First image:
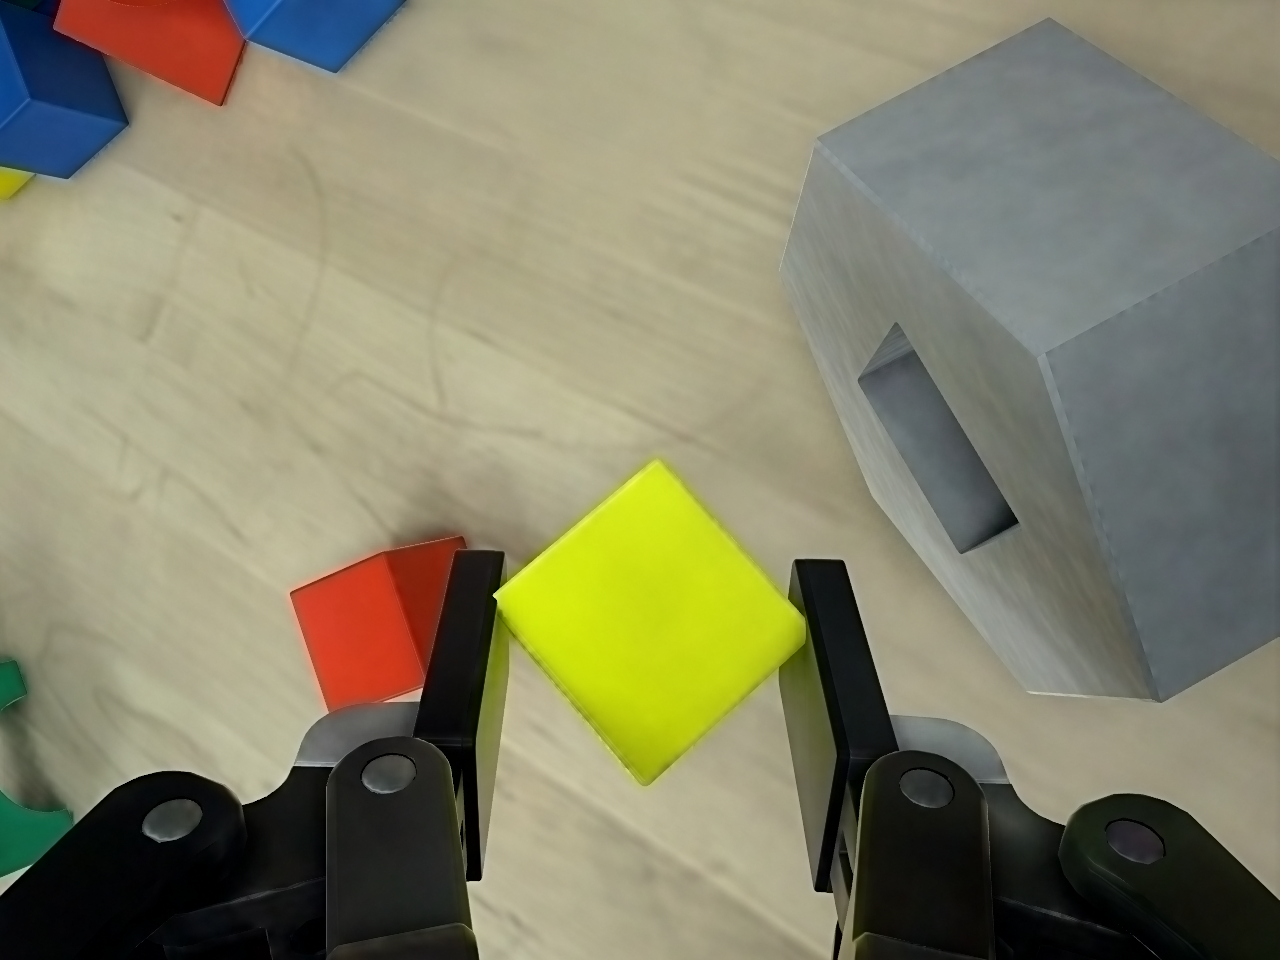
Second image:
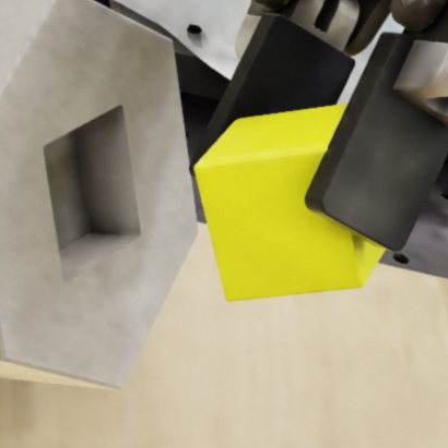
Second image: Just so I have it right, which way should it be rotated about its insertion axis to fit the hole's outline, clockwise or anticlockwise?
Clockwise

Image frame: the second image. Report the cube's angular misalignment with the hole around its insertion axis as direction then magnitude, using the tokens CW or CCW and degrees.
CCW 2

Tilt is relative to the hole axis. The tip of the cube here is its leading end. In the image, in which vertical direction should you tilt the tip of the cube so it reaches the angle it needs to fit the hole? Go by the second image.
Up

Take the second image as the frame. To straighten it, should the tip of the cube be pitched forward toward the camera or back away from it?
The tip should be pitched back away from the camera.

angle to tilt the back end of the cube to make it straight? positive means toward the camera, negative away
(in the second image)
+10°

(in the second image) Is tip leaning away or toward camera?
toward

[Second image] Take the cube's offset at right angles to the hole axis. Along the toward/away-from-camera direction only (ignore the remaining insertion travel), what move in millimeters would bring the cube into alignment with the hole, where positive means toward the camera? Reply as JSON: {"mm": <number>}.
{"mm": 1.0}

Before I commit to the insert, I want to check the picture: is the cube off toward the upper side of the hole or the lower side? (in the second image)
It's off toward the lower side in the picture.

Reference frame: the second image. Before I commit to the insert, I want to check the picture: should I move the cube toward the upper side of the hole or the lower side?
Move it toward the upper side in the picture.
